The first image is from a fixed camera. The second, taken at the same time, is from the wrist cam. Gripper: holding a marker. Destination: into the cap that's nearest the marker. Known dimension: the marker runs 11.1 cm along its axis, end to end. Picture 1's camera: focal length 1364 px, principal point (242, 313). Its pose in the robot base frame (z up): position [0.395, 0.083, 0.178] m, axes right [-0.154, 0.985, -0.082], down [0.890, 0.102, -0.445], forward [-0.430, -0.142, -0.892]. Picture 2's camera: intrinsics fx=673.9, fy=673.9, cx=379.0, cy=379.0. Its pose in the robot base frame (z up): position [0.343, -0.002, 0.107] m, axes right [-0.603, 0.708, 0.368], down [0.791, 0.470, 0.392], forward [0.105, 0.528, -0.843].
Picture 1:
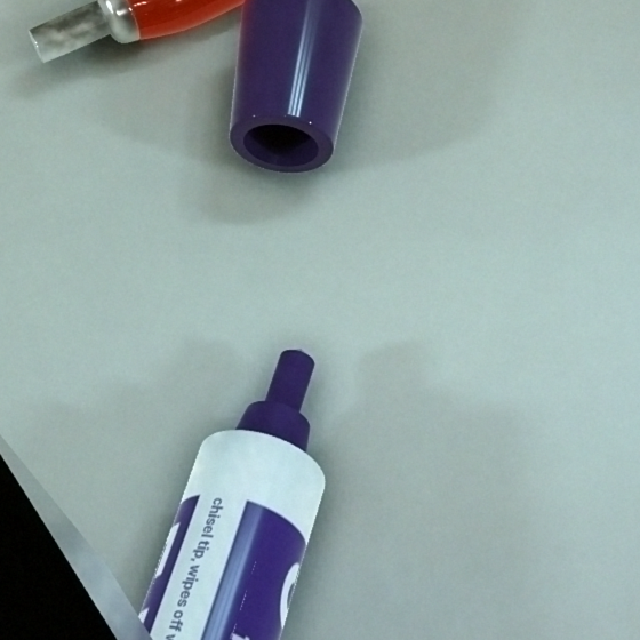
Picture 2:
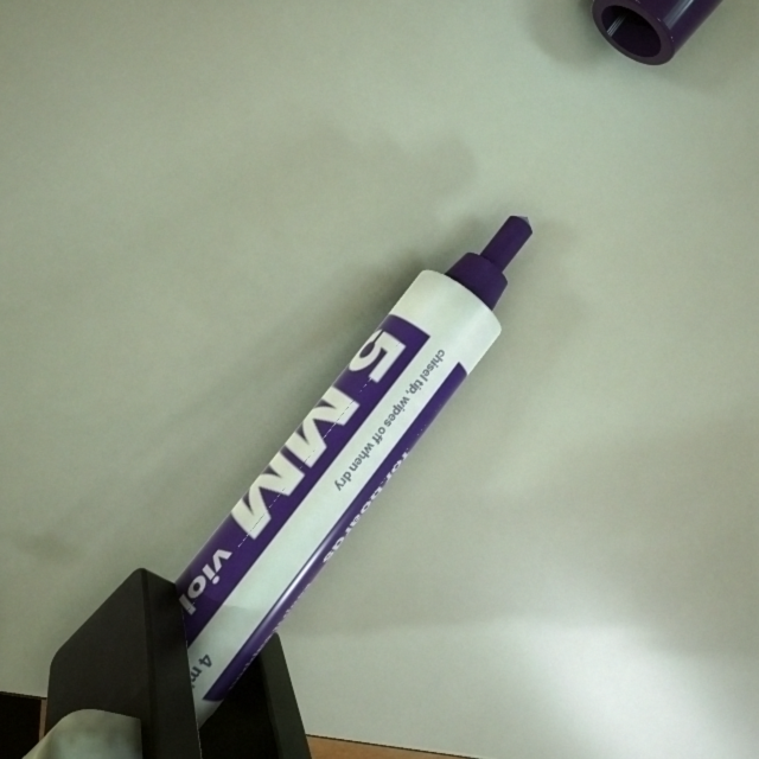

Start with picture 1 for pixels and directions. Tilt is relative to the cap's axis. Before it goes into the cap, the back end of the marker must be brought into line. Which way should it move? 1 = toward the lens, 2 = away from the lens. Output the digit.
2
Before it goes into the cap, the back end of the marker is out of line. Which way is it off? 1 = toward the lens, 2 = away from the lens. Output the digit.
1
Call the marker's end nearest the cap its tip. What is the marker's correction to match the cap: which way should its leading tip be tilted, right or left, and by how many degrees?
Left, 8 degrees
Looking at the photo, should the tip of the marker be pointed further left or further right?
It should be pointed further left.
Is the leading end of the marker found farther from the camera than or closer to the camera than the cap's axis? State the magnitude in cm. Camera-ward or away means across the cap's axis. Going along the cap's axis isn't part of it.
Farther, 0.1 cm
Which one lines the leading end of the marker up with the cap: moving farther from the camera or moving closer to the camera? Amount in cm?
Closer, 0.1 cm
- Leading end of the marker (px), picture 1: (301, 348)
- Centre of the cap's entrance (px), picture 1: (280, 145)
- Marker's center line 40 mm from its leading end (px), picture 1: (215, 609)
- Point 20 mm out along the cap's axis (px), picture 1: (260, 264)
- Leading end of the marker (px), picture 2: (527, 216)
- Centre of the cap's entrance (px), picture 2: (630, 32)
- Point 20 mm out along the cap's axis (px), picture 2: (551, 135)
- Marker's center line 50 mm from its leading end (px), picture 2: (349, 446)
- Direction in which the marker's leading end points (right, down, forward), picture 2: [0.61, -0.78, 0.11]
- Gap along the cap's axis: 3.1 cm
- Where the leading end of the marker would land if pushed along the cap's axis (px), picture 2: (644, 64)
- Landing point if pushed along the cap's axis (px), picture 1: (329, 157)
